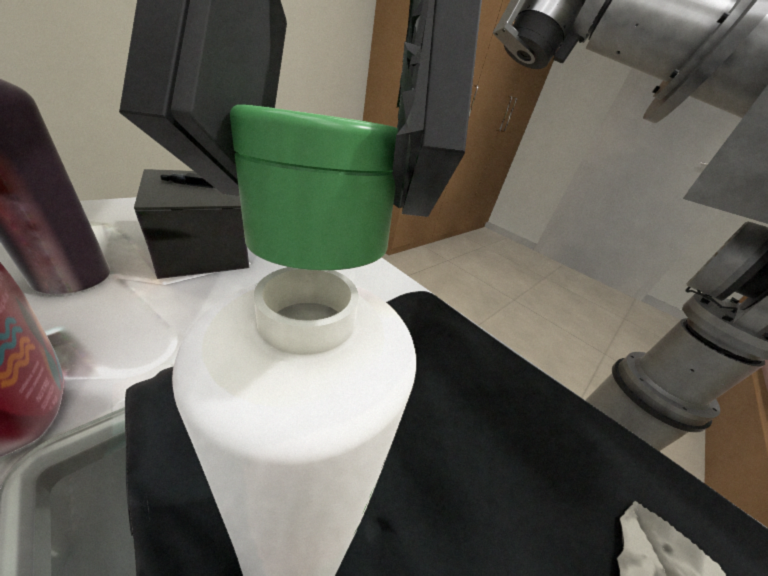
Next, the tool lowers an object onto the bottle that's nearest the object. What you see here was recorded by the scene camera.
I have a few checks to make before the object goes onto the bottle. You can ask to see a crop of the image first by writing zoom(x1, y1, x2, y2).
zoom(180, 50, 480, 350)
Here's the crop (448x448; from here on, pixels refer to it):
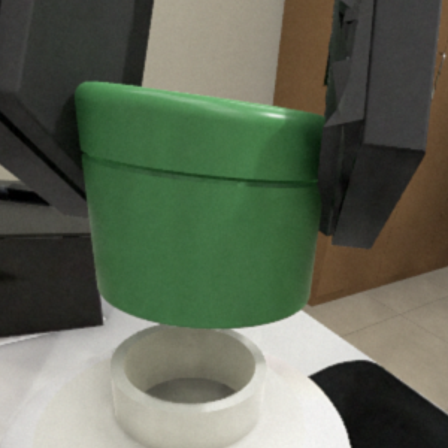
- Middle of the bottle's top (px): (192, 361)
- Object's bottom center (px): (209, 286)
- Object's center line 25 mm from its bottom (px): (211, 104)
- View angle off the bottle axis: 52.9°
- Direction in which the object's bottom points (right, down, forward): [-0.12, 0.87, 0.48]
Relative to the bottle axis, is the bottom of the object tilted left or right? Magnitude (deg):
Right, 1.9°
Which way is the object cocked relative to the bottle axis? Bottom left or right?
Right
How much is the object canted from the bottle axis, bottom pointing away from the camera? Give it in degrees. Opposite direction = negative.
-6.7
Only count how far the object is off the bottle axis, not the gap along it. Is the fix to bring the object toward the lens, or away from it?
Toward the lens, 1.1 mm.
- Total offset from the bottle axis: 2.5 mm
